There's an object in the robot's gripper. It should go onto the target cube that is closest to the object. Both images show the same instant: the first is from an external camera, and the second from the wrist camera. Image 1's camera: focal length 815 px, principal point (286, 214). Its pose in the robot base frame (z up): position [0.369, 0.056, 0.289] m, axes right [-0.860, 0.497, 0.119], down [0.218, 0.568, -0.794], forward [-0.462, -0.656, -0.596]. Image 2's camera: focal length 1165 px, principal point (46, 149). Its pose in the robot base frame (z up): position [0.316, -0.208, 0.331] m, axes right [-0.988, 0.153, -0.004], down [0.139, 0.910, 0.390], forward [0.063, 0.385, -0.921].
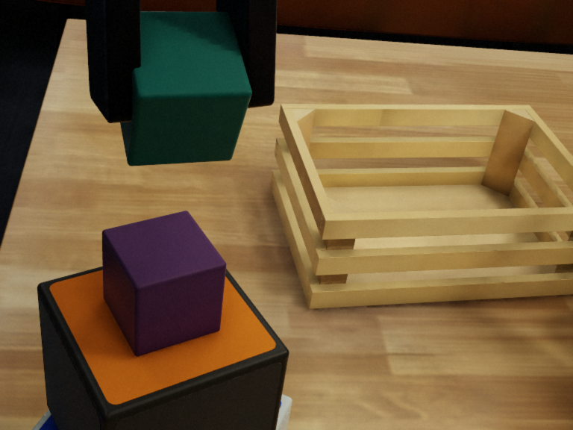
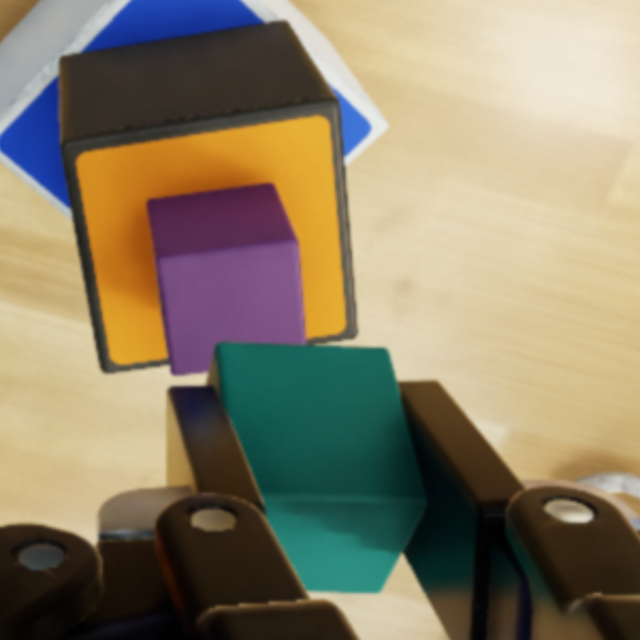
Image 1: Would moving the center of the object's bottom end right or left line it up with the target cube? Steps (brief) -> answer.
Leading end at (171, 123), target cube at (163, 245)
Gap along the axis ≈ 33.5 mm
Pushed straight on, it lands at (167, 230)
Its miss has a component of 3.2 px right
Scale that way ≈ 3.8 px/mm
Offset = 3.2 / 3.8 = 0.8 mm
Answer: Left
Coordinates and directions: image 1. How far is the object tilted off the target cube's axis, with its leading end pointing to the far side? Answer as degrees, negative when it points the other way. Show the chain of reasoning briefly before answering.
If it were straight, the object would be seen about 59° from end-on
It's seen about 40° from end-on
Its rear end leans 59 - 40 = 19° to the near side, so its leading end points to the far side
Answer: 19
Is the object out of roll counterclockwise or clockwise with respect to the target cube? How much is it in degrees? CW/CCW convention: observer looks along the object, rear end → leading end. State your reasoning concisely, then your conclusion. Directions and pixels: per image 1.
Across its leading end, its midline runs from (119, 125) to (221, 121)
Matched to the target cube, that would run from (122, 134) to (218, 113)
So it's rolled about 12° clockwise
Answer: 12 deg clockwise
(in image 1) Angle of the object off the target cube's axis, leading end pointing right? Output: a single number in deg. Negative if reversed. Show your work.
Leading end at (171, 123)
20 mm back along its center line: (183, 67)
If it were straight, that would be at (174, 48)
The difference has a component of 8.7 px right
At about 4.45 px/mm, that's 8.7 / 4.45 = 2.0 mm
Its rear end leans asin(2.0 / 20) = 6° that way, so its leading end points left
Answer: -6
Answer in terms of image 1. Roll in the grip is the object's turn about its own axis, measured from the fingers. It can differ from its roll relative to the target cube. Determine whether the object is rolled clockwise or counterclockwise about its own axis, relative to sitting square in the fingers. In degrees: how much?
5 deg clockwise
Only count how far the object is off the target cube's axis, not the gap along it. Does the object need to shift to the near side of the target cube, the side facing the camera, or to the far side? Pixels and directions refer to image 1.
near
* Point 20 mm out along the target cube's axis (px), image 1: (166, 183)
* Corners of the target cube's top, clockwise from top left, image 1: (100, 228), (187, 208), (228, 263), (135, 288)
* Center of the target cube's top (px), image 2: (233, 311)
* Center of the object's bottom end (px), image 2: (285, 393)
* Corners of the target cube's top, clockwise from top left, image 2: (154, 258), (300, 239), (309, 362), (170, 379)
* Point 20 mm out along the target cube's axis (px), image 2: (251, 375)
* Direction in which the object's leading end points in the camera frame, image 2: [0.00, -0.68, 0.73]
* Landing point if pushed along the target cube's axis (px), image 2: (250, 282)
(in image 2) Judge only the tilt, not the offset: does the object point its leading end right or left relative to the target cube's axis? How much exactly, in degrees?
6 deg right
